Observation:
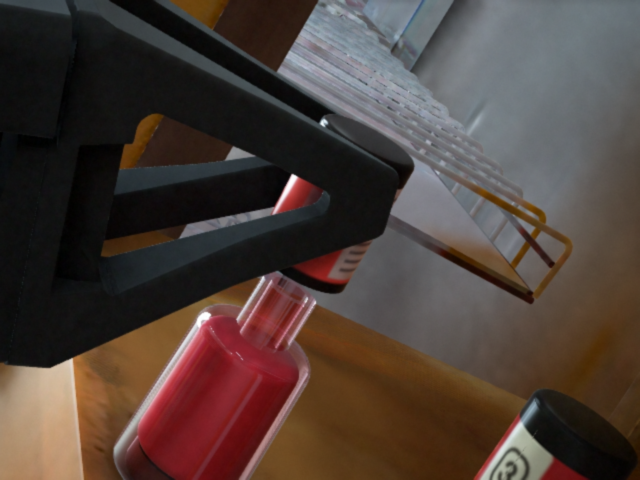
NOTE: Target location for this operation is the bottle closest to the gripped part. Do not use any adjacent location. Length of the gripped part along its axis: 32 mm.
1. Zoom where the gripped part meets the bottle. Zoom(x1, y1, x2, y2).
zoom(220, 90, 470, 340)
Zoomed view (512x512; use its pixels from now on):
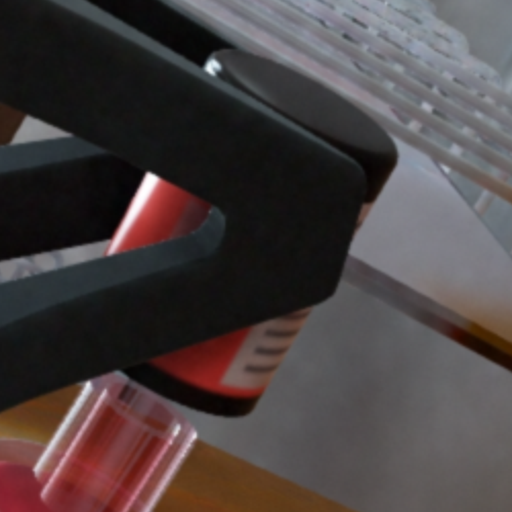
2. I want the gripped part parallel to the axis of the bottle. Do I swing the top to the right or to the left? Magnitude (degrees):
right, 3°
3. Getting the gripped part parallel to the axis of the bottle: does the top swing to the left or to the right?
right
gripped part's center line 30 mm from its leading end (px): (300, 115)
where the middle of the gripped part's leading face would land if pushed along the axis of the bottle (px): (146, 387)
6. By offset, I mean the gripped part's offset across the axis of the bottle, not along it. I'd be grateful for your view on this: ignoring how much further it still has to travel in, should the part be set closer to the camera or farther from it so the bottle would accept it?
closer
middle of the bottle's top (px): (143, 407)
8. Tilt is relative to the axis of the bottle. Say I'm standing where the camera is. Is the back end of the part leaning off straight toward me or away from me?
Toward
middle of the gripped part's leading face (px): (164, 358)
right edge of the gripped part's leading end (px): (253, 409)
